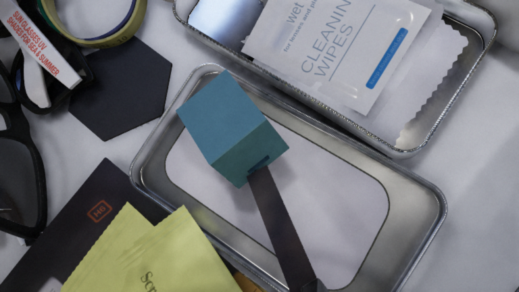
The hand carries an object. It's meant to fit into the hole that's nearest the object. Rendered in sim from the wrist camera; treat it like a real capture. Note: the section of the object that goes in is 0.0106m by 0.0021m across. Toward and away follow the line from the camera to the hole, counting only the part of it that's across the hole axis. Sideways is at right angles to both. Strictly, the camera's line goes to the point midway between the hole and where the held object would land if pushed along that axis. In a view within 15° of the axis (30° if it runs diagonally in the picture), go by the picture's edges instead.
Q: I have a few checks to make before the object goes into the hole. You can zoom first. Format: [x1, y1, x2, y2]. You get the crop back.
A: [210, 120, 340, 250]
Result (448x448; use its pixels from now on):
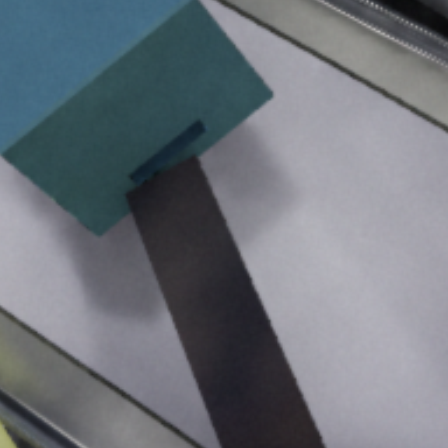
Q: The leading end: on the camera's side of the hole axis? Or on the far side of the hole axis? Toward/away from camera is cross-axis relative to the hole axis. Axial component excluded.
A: far side
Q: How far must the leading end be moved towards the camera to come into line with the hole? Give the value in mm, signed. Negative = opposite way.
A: 3
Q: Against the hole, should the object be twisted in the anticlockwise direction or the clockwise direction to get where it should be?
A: anticlockwise
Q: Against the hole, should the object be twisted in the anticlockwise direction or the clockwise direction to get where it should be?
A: anticlockwise
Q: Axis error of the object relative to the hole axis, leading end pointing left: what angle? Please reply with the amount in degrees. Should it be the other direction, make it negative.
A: -10
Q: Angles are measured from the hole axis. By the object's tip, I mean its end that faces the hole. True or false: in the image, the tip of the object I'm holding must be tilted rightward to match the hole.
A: False
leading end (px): (161, 176)
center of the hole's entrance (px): (168, 152)
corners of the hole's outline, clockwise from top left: (127, 176), (198, 118), (208, 129), (138, 185)
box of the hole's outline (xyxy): [127, 118, 208, 185]
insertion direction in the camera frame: [-0.48, -0.63, 0.61]
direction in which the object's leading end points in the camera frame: [-0.32, -0.71, 0.62]
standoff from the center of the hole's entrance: 0 mm
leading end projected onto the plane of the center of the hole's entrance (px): (160, 174)
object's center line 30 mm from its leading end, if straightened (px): (283, 348)
